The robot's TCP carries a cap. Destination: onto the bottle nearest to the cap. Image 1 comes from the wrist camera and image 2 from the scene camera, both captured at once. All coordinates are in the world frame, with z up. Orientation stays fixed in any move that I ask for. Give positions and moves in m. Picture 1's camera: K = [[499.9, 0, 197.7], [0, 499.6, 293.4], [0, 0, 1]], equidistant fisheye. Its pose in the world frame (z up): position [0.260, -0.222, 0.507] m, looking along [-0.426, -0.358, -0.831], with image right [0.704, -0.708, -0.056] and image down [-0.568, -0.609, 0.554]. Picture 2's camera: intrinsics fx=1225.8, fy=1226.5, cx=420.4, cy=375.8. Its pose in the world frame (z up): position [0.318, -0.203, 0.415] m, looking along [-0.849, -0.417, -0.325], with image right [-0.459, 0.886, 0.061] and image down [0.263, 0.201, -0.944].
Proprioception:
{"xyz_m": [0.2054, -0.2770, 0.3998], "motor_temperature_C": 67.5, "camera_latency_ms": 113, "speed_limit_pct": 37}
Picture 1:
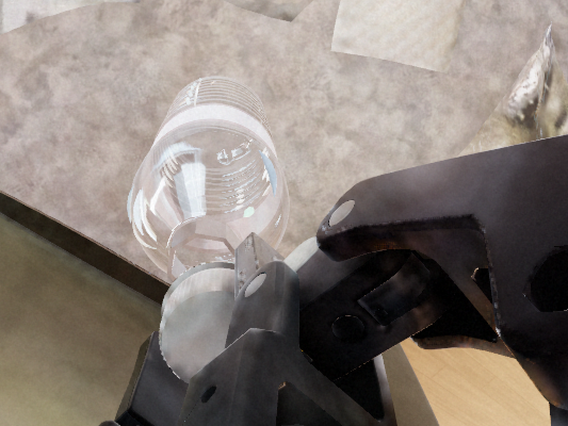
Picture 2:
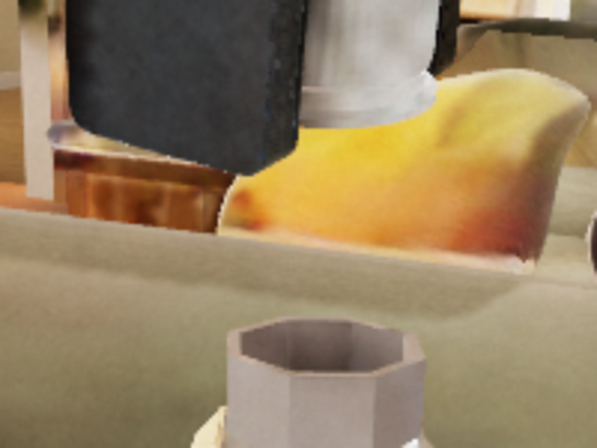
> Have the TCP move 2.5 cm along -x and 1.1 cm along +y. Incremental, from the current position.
[-0.0250, 0.0110, 0.0000]
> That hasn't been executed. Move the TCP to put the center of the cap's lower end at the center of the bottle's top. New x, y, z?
[0.1991, -0.2756, 0.3691]
